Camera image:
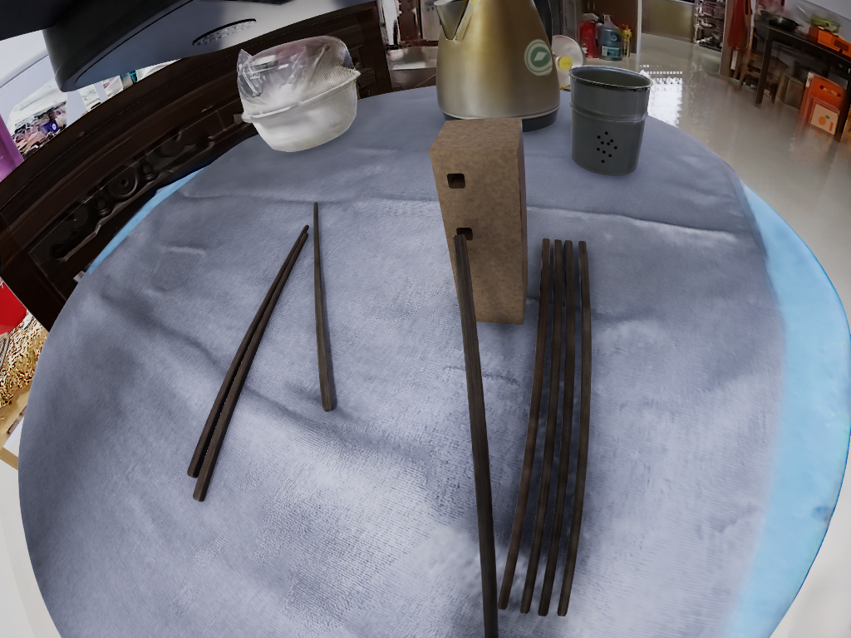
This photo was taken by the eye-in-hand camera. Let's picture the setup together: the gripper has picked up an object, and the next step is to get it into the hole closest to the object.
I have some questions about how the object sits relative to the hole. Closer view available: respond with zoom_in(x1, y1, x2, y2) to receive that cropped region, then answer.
zoom_in(400, 160, 530, 290)
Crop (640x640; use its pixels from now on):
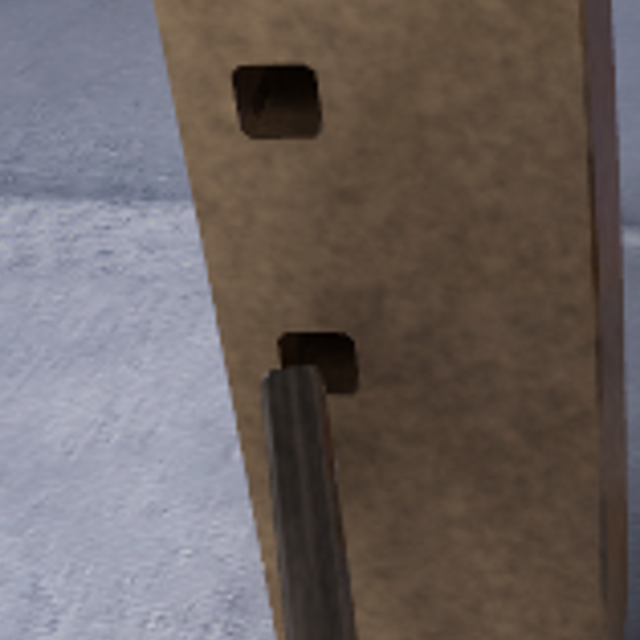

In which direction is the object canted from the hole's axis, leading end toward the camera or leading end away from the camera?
toward

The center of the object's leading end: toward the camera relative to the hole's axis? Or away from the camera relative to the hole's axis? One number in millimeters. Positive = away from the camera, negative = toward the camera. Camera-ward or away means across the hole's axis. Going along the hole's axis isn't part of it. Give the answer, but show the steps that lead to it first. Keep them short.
Leading end at (292, 377), hole at (318, 364)
Gap along the axis ≈ 13.1 mm
Pushed straight in, it lands at (314, 300)
Its miss has a component of 59.6 px toward the camera
Scale that way ≈ 7.54 px/mm
Offset = 59.6 / 7.54 = 7.9 mm
Answer: -7.9
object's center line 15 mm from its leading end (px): (306, 502)
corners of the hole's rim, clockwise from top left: (275, 332), (353, 332), (361, 395), (285, 394)
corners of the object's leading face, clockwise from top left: (259, 364), (317, 355), (324, 391), (267, 399)
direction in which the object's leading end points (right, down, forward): [-0.04, -0.89, 0.45]
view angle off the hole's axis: 39 degrees
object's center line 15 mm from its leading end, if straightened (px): (263, 476)
